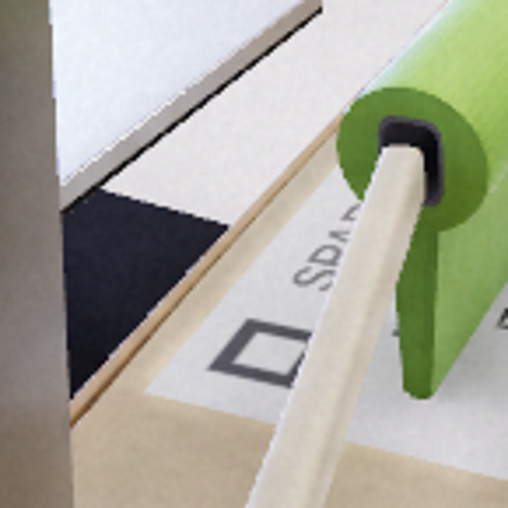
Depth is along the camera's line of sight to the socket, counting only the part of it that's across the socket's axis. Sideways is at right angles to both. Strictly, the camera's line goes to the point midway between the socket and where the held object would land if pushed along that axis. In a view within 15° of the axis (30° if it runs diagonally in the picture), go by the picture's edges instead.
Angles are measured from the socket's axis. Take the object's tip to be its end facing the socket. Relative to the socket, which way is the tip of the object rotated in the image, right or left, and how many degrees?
Left, 11 degrees
